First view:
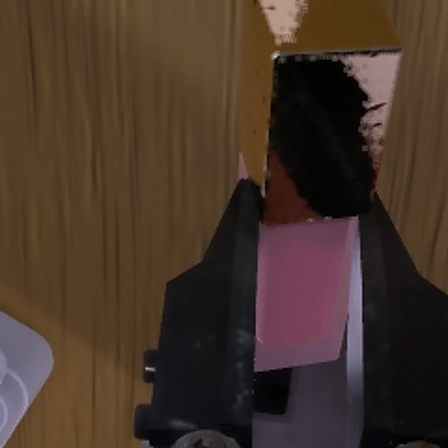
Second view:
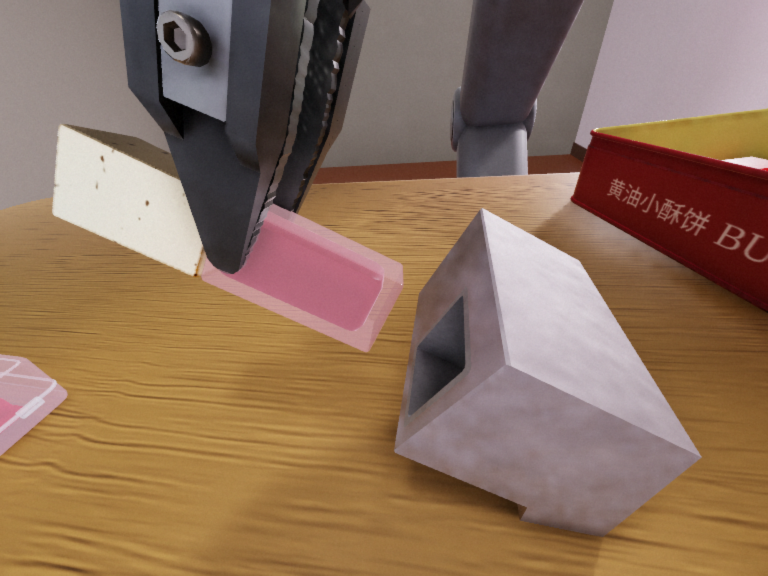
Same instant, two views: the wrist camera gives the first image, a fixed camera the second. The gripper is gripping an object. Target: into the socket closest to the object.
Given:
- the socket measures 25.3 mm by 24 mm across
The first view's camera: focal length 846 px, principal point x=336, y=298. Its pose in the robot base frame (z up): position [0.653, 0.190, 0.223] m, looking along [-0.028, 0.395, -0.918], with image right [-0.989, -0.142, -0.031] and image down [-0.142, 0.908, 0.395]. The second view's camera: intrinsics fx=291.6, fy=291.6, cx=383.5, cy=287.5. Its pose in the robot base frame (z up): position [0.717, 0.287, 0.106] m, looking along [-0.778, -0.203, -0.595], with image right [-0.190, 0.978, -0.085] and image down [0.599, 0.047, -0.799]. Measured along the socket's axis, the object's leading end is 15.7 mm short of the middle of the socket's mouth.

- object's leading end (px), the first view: x=285, y=329
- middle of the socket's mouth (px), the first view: x=242, y=362
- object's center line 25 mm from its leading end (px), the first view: x=294, y=255
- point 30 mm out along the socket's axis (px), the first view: x=245, y=284
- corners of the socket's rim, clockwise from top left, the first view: x=202, y=311, x=299, y=325, x=285, y=415, x=180, y=401
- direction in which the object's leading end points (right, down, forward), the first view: [-0.12, 0.61, 0.78]
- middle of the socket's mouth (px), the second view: x=435, y=355
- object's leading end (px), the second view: x=387, y=306
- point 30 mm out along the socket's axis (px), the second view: x=329, y=305
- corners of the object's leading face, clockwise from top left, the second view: x=404, y=264, x=405, y=285, x=368, y=355, x=374, y=321
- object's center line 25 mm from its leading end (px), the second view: x=303, y=267
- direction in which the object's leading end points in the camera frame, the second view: [0.90, 0.42, 0.10]
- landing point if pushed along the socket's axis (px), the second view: x=437, y=330
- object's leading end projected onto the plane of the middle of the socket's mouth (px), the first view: x=281, y=366
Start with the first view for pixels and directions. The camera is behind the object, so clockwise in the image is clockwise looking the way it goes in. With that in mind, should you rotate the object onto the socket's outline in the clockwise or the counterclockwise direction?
Rotate it in the clockwise direction.
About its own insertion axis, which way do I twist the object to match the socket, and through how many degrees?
Clockwise, through 20 degrees.
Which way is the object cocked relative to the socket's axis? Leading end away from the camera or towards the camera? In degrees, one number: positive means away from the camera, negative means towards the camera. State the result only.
-1
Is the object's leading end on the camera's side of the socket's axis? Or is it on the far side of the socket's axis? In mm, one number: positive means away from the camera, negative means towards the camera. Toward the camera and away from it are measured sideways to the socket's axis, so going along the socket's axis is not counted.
-1
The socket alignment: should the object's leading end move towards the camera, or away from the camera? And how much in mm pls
1 mm away
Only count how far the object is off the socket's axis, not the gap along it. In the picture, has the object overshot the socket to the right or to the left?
It has overshot to the right.
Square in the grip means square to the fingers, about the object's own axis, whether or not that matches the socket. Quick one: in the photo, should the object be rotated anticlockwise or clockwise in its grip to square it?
It should be rotated clockwise in its grip.
